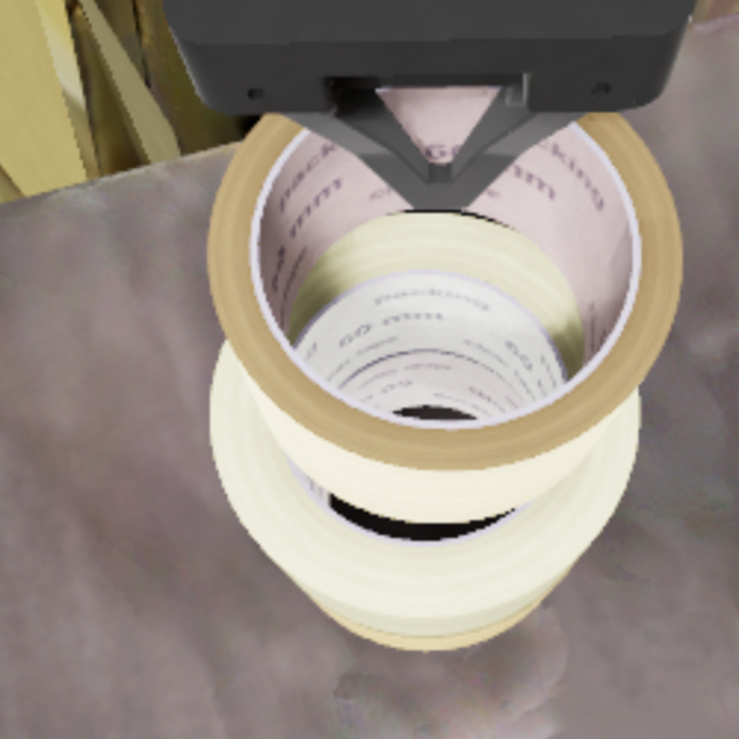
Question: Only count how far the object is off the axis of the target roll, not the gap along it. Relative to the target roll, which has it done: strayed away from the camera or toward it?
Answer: away

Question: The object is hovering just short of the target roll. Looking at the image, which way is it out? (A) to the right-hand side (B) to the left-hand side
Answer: A

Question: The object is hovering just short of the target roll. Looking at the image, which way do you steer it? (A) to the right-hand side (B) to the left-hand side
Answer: B

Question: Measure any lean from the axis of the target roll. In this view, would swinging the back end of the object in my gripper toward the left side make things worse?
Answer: No

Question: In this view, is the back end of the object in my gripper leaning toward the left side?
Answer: No
